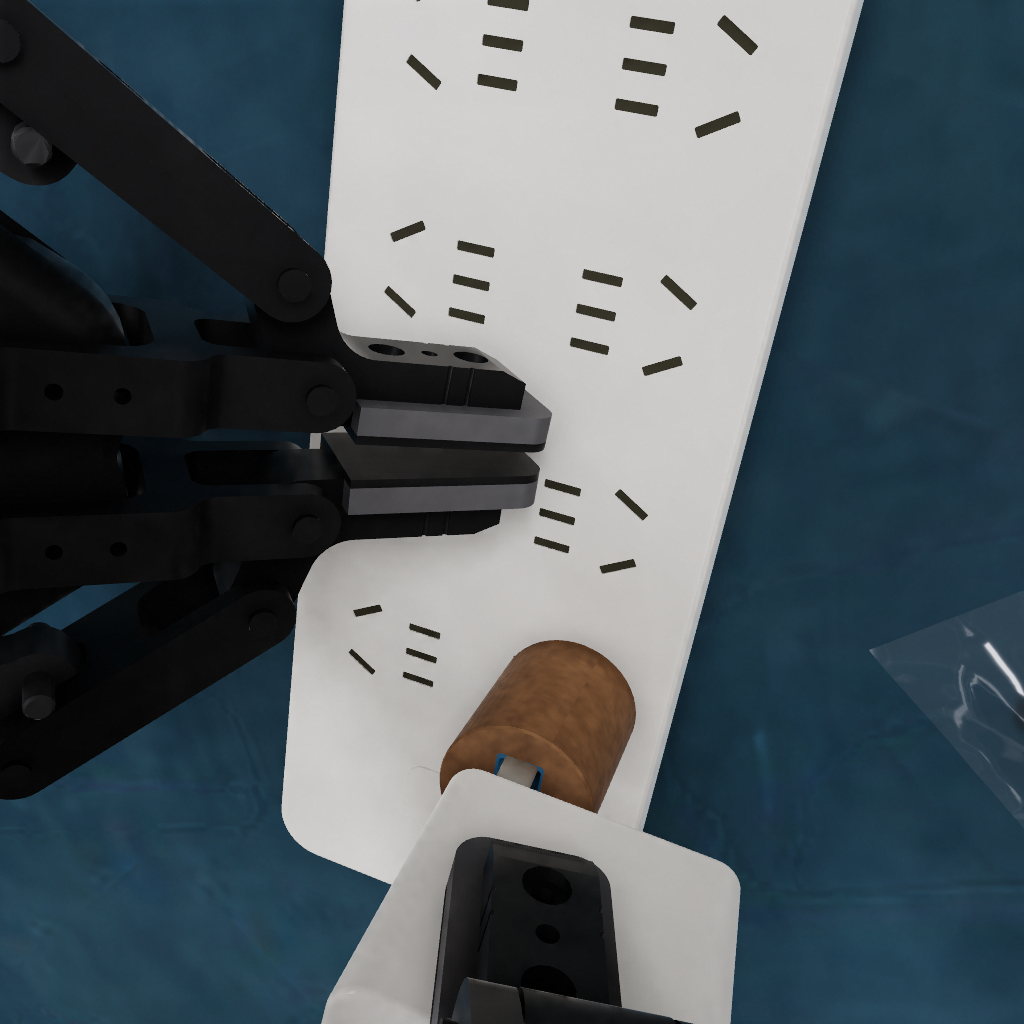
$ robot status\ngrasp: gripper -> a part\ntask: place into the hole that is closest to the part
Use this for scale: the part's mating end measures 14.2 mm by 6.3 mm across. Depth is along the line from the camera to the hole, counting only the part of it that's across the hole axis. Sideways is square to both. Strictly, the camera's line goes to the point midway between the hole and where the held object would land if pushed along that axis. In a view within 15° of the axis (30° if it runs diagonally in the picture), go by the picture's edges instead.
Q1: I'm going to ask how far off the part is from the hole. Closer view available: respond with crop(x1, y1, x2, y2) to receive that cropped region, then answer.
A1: crop(410, 660, 620, 870)
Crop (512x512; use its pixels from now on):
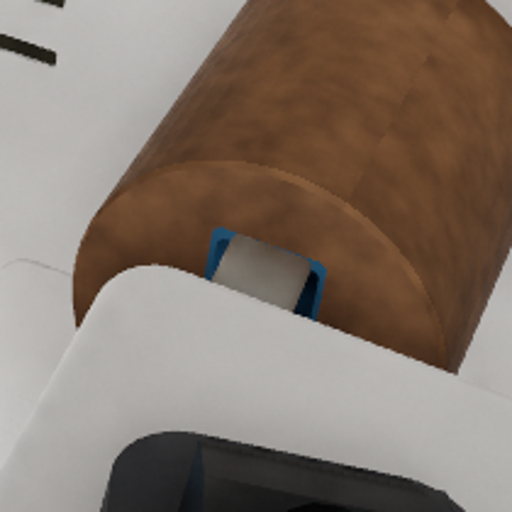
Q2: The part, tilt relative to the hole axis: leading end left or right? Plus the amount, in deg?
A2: 3° left
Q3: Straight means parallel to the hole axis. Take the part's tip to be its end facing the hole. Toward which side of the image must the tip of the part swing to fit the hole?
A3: Right
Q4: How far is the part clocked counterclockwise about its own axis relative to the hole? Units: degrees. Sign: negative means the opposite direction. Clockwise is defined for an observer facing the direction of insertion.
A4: -4
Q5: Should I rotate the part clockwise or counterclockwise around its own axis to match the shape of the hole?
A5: counterclockwise
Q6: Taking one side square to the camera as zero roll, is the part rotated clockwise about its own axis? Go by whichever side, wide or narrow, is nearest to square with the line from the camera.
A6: no
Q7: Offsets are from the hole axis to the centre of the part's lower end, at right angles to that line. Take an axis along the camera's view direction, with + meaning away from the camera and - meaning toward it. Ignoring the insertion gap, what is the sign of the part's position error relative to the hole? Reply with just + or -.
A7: -
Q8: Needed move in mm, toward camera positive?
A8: -4 mm
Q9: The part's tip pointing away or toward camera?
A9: away
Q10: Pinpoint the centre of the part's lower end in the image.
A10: (252, 318)
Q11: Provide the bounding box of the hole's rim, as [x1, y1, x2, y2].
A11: [187, 236, 320, 437]
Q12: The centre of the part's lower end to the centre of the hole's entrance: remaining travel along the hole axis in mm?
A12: 3 mm
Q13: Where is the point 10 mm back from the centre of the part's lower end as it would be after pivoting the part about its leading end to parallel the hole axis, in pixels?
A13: (206, 399)
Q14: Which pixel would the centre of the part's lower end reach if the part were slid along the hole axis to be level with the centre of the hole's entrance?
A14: (265, 294)
